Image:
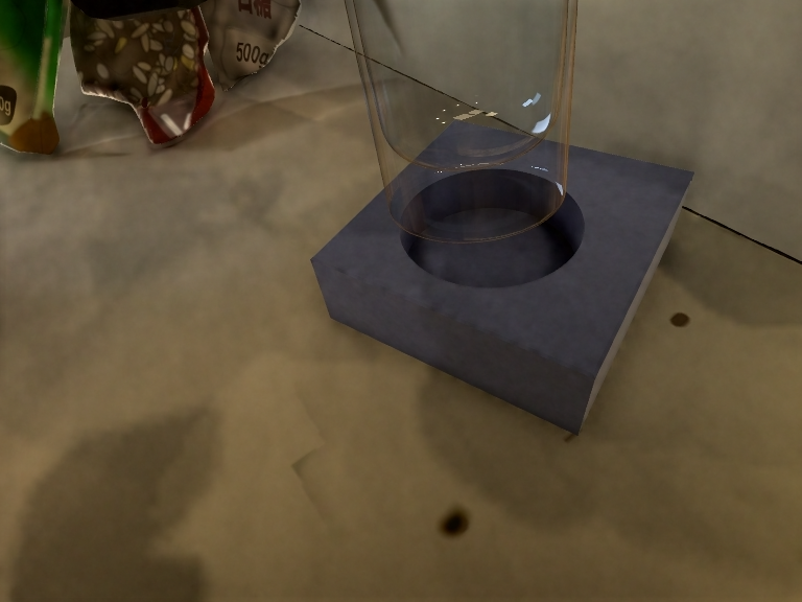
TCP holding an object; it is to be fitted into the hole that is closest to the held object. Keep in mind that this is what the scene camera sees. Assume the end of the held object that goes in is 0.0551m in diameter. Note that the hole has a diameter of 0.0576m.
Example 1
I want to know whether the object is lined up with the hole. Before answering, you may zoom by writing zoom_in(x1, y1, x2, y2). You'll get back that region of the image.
zoom_in(260, 0, 730, 470)
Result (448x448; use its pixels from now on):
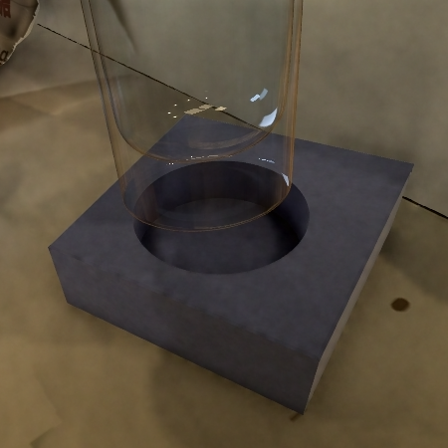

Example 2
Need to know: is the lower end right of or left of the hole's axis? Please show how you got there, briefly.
Lower end at (204, 190), hole at (218, 210)
Gap along the axis ≈ 5.5 mm
Pushed straight in, it lands at (204, 203)
Its miss has a component of 13.4 px left
Scale that way ≈ 3.01 px/mm
Offset = 13.4 / 3.01 = 4.5 mm
Final answer: Left

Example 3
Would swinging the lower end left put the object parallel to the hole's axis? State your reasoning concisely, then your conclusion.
Lower end at (204, 190)
50 mm back along its center line: (191, 22)
If it were straight, that would be at (203, 31)
The difference has a component of 11.9 px left
At about 3.86 px/mm, that's 11.9 / 3.86 = 3.1 mm
Its top leans asin(3.1 / 50) = 4° that way, so its lower end points right
Final answer: Yes

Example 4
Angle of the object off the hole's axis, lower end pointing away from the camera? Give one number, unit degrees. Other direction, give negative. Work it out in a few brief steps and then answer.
If it were straight, the object would be seen about 53° from end-on
It's seen about 63° from end-on
Its top leans 63 - 53 = 10° farther from the camera, so its lower end points closer to the camera
Final answer: -10

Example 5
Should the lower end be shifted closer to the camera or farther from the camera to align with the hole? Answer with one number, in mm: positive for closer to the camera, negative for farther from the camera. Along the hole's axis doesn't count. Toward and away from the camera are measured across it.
3.8
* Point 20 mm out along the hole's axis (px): (219, 159)
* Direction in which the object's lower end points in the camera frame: [0.16, 0.79, 0.60]
